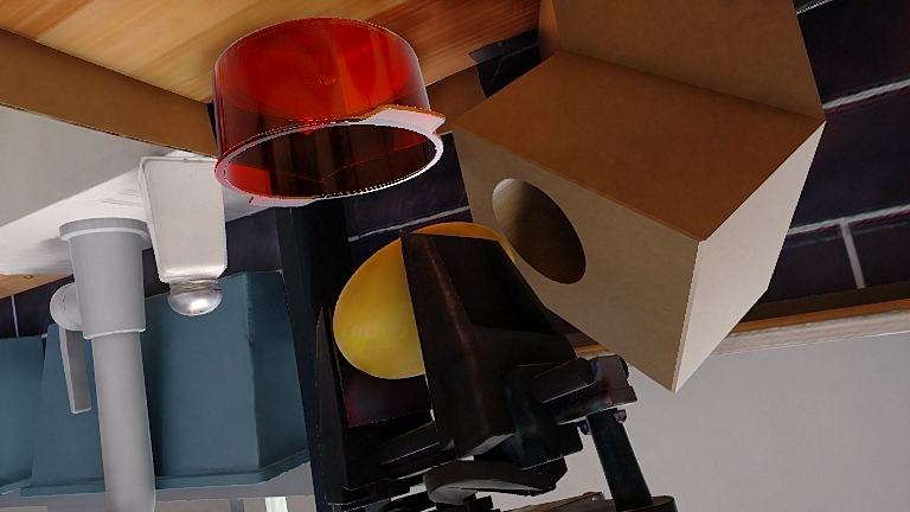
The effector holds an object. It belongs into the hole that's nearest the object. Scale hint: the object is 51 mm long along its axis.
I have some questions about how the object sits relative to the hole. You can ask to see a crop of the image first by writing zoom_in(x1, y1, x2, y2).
zoom_in(330, 140, 670, 480)
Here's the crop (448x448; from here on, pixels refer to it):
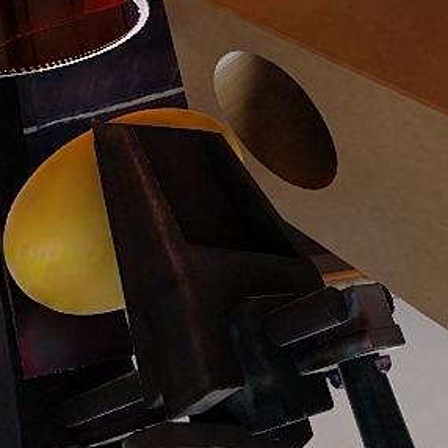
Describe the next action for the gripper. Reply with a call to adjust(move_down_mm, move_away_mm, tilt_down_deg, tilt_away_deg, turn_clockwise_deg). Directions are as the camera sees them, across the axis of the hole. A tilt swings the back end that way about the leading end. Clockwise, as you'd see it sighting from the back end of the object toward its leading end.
adjust(2.7, -0.4, 6, -3, 0)
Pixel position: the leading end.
(230, 140)
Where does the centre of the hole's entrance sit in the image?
(272, 123)
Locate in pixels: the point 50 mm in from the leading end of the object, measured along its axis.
(19, 277)
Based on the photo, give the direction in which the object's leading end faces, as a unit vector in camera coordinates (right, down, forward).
[0.81, -0.51, 0.29]
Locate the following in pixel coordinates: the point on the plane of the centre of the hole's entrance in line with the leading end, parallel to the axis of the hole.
(263, 113)
